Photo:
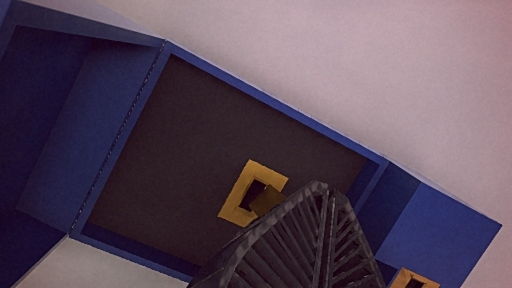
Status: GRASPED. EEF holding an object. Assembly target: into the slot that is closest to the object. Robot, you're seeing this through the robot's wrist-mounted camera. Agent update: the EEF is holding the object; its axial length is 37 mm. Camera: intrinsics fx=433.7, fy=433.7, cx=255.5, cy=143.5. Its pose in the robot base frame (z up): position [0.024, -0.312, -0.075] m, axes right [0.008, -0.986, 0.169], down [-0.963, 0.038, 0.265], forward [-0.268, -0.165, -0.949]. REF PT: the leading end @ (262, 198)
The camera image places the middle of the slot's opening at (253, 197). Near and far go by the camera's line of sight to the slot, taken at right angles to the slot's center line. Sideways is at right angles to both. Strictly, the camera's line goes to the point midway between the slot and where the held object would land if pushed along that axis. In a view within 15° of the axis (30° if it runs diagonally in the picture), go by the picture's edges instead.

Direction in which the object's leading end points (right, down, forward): [-0.25, -0.13, 0.96]
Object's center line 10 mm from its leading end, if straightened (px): (268, 209)
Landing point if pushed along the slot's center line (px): (260, 193)

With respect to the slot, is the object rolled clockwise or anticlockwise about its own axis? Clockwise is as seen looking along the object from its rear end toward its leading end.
Clockwise

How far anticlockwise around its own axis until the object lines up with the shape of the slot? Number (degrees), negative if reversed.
19

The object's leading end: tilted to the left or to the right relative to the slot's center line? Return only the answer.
Left

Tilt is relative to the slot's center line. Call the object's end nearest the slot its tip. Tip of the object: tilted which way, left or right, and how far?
7° to the left

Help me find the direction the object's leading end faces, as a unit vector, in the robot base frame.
[-0.14, 0.08, -0.99]

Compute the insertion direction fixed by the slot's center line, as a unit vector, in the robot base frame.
[0.00, 0.00, -1.00]

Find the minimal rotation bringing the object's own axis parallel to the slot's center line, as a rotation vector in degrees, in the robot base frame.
[-5, -8, 0]

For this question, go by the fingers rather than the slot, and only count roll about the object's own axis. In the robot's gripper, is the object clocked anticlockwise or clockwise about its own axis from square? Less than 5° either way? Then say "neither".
Clockwise

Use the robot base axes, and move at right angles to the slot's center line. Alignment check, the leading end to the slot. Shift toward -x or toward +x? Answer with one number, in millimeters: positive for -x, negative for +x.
1
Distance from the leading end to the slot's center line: 3 mm
